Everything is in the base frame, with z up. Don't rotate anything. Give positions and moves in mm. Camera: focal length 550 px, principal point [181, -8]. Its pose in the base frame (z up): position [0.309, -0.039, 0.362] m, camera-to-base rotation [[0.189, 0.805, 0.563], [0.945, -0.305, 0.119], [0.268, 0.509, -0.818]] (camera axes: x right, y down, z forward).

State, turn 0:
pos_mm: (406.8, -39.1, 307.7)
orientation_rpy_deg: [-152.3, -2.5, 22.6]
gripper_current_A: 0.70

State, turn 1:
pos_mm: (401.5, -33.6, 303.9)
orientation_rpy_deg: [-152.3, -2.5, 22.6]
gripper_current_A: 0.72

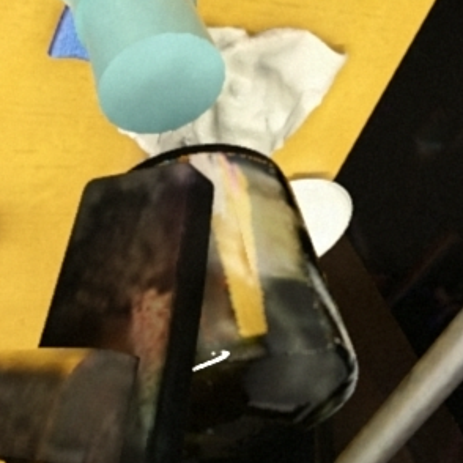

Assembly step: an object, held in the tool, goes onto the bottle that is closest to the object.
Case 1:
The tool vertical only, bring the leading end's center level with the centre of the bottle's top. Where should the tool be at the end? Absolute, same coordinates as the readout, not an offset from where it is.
(401.5, -33.6, 270.1)
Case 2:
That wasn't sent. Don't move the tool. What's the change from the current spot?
(0.0, 0.0, 0.0)
